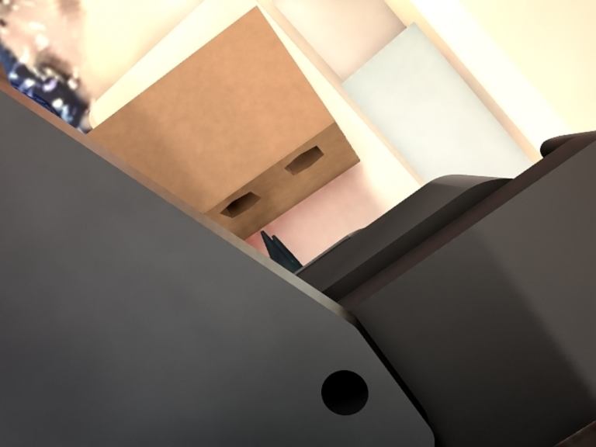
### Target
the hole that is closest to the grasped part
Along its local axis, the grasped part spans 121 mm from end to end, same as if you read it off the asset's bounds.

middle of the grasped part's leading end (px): [267, 233]
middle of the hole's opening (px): [240, 205]
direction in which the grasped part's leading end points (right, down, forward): [-0.53, -0.82, 0.24]
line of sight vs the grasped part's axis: 75 degrees
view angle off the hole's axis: 71 degrees
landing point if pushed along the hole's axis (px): [246, 198]
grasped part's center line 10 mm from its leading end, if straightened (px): [285, 263]
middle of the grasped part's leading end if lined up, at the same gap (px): [261, 240]
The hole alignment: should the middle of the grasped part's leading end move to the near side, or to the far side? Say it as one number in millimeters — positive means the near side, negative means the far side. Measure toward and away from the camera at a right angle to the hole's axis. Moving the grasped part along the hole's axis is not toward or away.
-3
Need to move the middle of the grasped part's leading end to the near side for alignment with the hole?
no
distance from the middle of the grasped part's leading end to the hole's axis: 4 mm
